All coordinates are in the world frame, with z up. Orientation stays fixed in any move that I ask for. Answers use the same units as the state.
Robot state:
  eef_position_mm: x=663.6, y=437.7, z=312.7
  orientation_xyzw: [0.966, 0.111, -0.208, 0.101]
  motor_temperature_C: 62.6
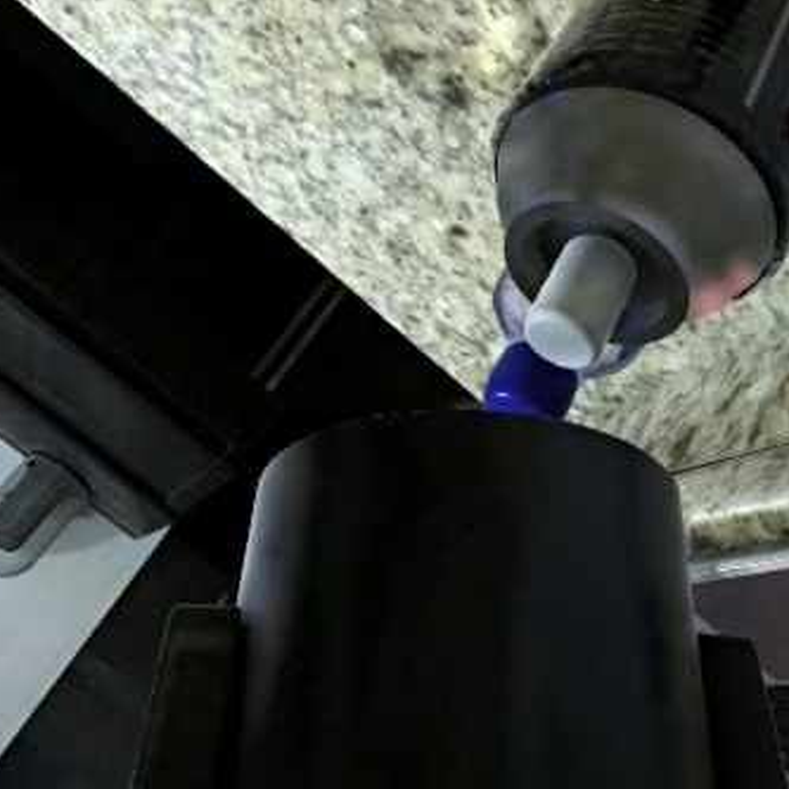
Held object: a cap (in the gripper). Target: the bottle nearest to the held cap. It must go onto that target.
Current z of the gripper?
312.7
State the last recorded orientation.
[0.966, 0.111, -0.208, 0.101]
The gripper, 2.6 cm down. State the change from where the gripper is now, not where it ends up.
x=0.0, y=0.0, z=-26.0
